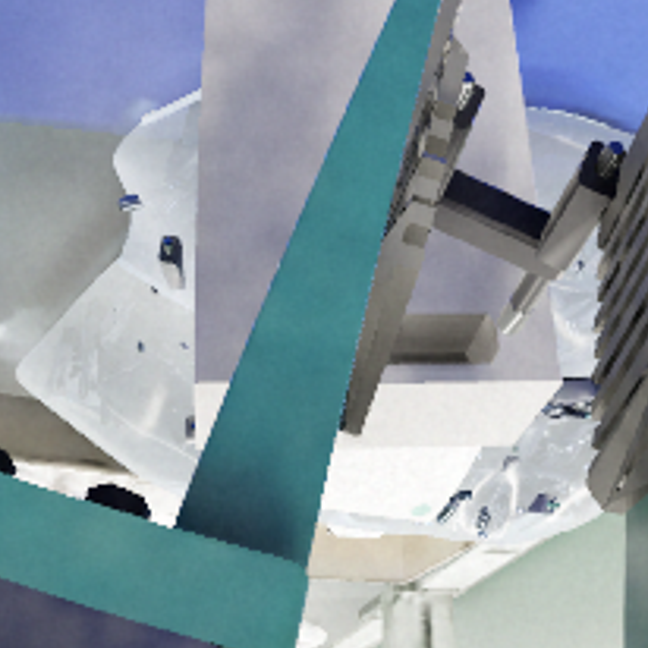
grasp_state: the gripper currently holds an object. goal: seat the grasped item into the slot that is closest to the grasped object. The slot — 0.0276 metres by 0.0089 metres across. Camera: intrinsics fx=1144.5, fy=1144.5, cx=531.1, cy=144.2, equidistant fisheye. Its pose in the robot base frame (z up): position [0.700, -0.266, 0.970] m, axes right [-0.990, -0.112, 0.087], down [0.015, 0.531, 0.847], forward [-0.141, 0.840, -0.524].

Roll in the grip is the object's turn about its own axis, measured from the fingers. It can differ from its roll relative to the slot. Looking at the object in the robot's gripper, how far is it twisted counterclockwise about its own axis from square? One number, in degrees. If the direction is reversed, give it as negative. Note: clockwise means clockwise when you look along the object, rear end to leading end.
-10.9
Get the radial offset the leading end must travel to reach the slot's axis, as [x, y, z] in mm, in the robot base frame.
[2.4, -0.4, -0.7]
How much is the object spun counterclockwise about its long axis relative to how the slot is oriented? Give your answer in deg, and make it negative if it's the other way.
-27.0
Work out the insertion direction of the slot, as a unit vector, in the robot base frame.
[0.14, 0.99, 0.00]
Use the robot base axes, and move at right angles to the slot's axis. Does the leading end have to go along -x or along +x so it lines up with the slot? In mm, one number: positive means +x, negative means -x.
2.4
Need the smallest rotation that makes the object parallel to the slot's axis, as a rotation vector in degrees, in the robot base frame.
[-1, 0, 1]
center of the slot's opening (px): (415,338)
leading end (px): (449,301)
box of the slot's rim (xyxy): [329, 312, 499, 364]
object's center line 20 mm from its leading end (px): (481,236)
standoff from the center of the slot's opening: 16.4 mm
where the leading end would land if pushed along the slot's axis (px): (430,342)
